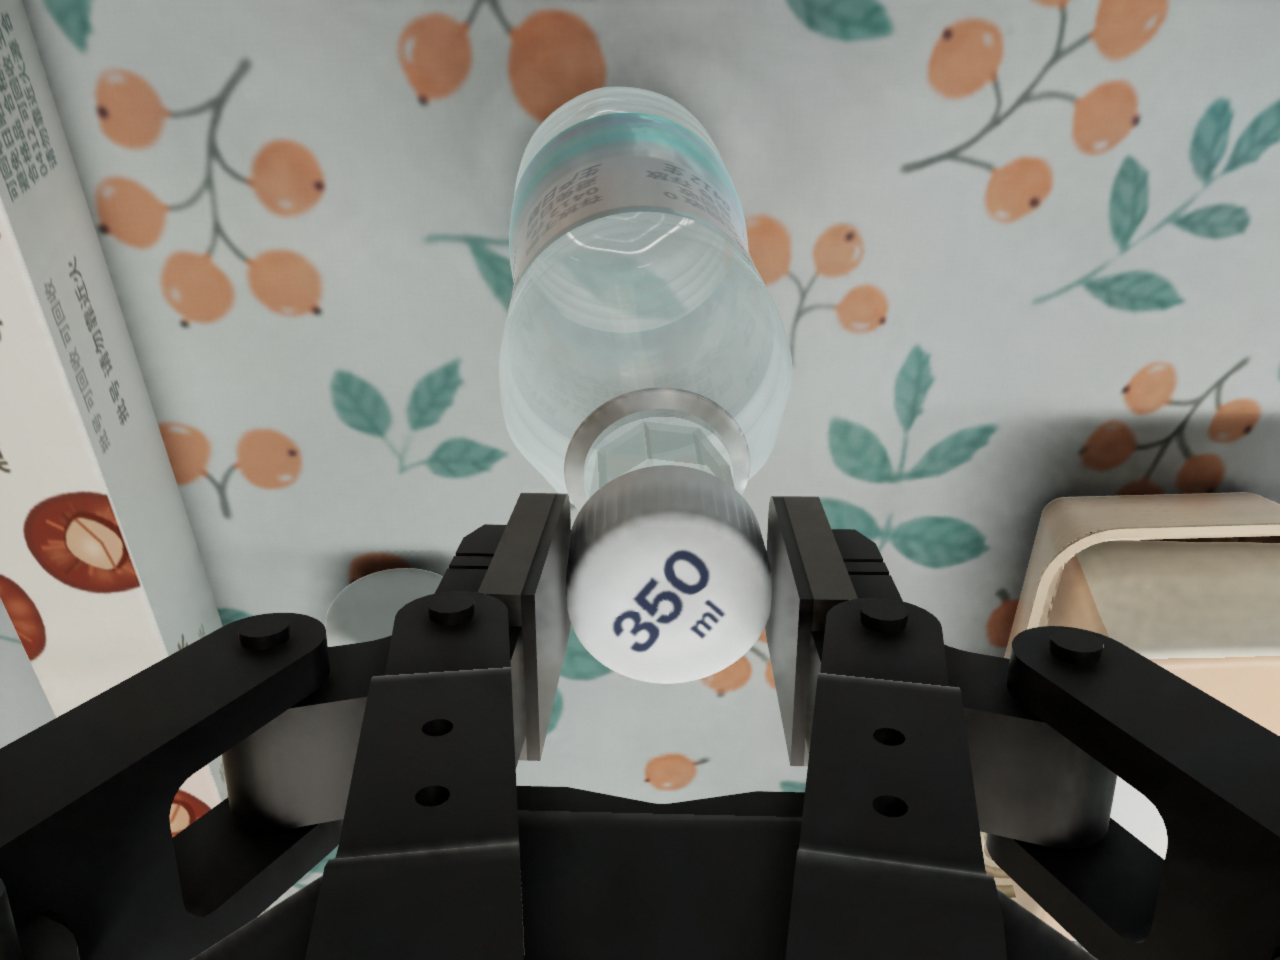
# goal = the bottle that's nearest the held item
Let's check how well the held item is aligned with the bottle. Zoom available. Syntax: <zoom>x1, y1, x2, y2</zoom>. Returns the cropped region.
<zoom>490, 380, 830, 720</zoom>
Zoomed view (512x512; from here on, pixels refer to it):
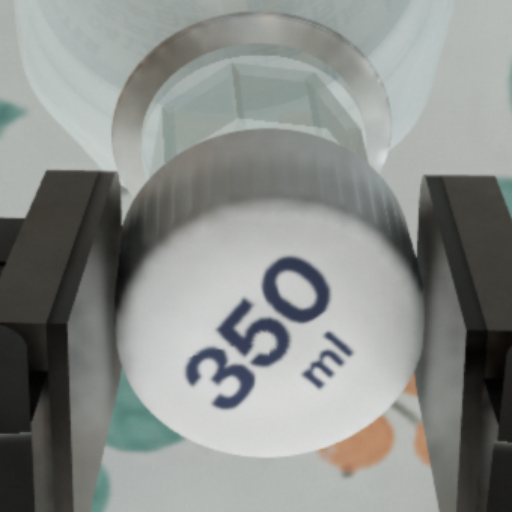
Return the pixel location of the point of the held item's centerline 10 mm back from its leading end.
[269, 311]
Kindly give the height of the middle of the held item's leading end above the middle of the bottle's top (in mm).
11.5 mm
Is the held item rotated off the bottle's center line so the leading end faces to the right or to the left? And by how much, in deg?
right, 1°
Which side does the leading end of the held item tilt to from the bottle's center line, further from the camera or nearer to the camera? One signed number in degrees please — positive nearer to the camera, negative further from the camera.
-7
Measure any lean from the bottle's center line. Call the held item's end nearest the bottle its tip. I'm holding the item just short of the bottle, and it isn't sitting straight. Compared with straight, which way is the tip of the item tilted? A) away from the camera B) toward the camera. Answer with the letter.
A
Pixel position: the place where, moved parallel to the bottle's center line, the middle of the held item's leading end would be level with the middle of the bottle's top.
[255, 191]
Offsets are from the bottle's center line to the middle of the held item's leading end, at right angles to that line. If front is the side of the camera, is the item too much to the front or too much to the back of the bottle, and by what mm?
Too much to the front, 2.6 mm.
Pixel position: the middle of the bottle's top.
[261, 210]
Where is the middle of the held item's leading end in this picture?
[263, 257]
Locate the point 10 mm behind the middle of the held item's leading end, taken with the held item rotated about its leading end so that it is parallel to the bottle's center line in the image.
[271, 321]
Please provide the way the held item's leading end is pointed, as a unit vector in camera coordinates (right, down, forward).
[-0.03, -0.46, 0.89]
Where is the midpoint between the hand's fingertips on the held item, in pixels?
[269, 292]
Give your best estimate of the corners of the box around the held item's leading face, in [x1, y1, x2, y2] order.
[117, 127, 408, 377]
